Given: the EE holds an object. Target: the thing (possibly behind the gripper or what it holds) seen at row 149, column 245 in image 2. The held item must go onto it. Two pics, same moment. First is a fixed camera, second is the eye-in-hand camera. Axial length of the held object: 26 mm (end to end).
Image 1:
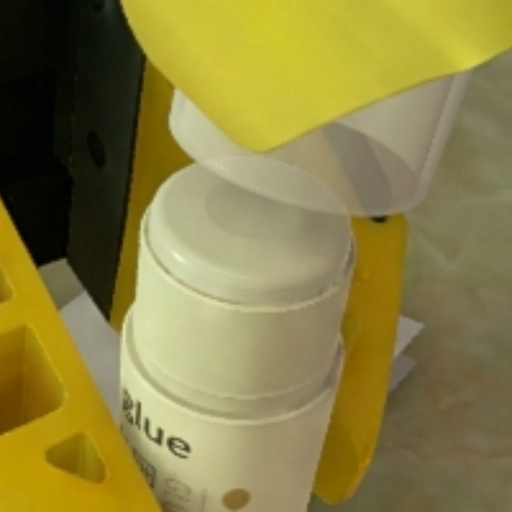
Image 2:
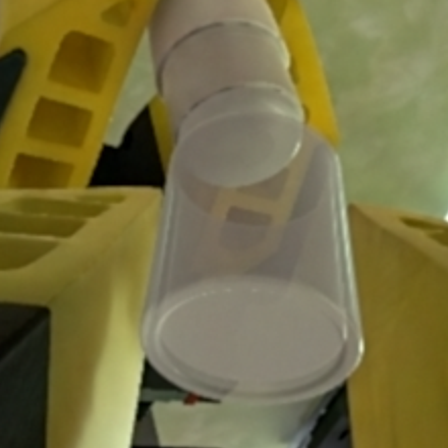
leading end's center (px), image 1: [299, 153]
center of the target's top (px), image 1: [253, 208]
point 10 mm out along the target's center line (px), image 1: [265, 125]
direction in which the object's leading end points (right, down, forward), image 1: [-0.25, 0.81, 0.52]
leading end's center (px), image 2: [254, 173]
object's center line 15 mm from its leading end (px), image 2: [252, 262]
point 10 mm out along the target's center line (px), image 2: [261, 199]
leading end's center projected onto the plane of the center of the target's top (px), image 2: [242, 134]
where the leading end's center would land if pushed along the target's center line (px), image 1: [288, 217]
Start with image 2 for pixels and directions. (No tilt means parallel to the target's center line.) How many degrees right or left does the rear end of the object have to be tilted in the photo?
15° right.
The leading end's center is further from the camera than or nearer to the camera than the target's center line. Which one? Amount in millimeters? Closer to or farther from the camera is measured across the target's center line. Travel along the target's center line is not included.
nearer, 3.6 mm
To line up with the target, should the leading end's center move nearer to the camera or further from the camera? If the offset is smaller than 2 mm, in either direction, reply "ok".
further
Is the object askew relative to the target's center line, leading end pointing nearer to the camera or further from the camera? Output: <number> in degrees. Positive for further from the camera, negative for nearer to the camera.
6
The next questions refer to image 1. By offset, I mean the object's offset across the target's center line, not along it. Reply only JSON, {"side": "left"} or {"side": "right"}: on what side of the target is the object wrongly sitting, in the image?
{"side": "right"}
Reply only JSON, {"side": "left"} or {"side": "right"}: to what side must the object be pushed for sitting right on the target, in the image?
{"side": "left"}
